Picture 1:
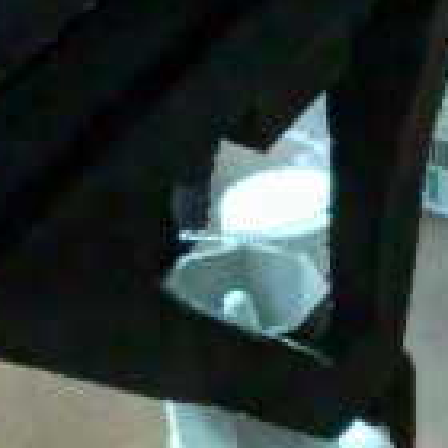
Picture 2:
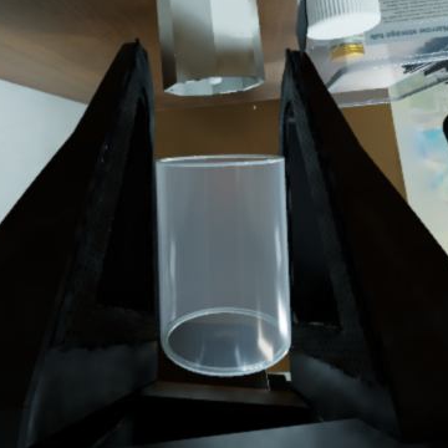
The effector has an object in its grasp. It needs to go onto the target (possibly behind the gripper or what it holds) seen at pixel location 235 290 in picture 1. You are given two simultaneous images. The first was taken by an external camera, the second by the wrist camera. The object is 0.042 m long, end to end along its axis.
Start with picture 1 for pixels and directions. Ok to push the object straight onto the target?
No. Swing the object's rear end 5° left, pivoting on its leading end. Then slide it straight on.
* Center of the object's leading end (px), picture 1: [223, 178]
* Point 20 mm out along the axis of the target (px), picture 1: [219, 160]
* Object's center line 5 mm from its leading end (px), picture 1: [222, 143]
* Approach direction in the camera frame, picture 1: [0.15, 0.74, 0.66]
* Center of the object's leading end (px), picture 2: [219, 158]
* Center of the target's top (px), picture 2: [214, 86]
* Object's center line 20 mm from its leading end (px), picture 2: [222, 242]
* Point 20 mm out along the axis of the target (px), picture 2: [222, 167]
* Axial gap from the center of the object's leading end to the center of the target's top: 17.7 mm
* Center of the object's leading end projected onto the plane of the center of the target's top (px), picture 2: [212, 86]
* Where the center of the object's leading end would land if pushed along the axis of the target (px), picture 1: [238, 291]
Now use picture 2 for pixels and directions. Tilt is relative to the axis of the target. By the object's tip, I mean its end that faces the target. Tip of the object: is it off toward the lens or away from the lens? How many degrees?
Toward the lens, 3°
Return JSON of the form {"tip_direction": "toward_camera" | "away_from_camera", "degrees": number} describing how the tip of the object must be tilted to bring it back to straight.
{"tip_direction": "away_from_camera", "degrees": 3}
